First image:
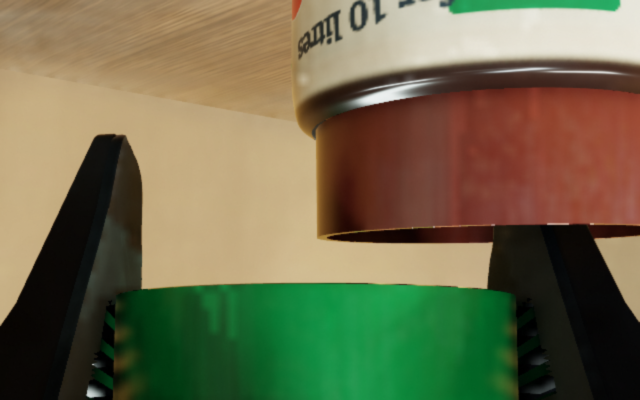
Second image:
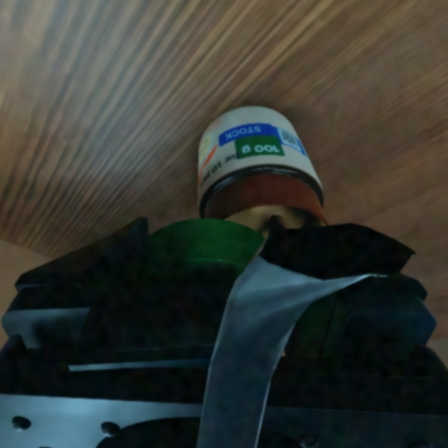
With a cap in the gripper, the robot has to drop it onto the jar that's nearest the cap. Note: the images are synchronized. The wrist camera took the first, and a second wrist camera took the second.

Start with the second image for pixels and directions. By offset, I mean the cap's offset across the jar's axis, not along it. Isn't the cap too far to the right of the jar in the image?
No
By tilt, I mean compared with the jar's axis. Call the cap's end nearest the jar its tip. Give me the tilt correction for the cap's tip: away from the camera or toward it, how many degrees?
Toward the camera, 5°
